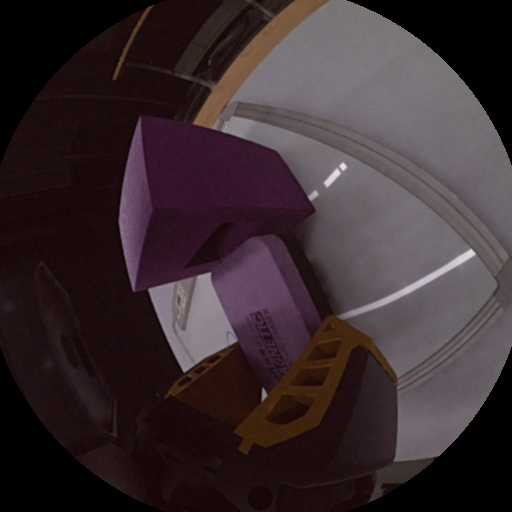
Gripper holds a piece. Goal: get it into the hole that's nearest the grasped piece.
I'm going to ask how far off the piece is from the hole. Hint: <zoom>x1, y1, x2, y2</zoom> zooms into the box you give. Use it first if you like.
<zoom>160, 100, 410, 350</zoom>
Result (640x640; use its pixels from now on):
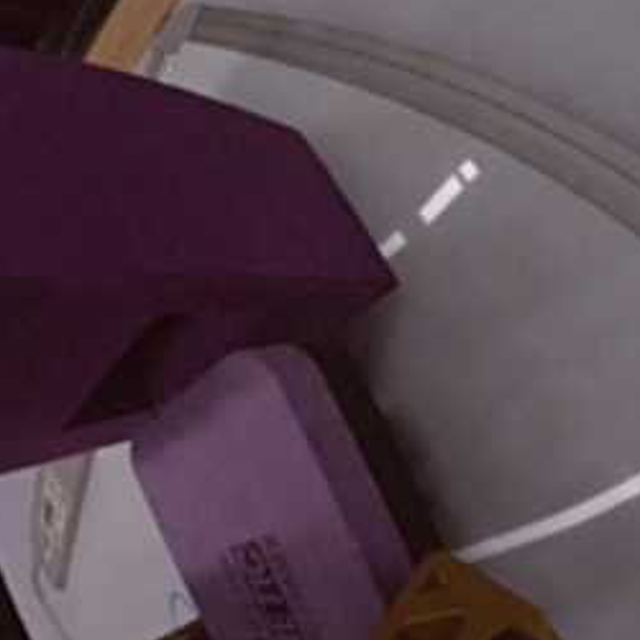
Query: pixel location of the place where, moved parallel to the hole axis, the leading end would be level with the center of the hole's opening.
(206, 353)
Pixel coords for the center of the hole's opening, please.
(153, 374)
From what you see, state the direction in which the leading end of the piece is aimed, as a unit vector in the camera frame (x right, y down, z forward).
[-0.42, -0.89, 0.18]
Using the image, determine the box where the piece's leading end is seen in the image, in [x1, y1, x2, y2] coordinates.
[134, 331, 314, 424]
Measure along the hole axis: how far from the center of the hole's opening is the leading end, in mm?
7 mm
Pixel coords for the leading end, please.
(219, 382)
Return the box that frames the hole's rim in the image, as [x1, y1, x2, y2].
[60, 307, 270, 431]
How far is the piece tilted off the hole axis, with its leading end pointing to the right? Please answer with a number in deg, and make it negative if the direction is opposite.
0
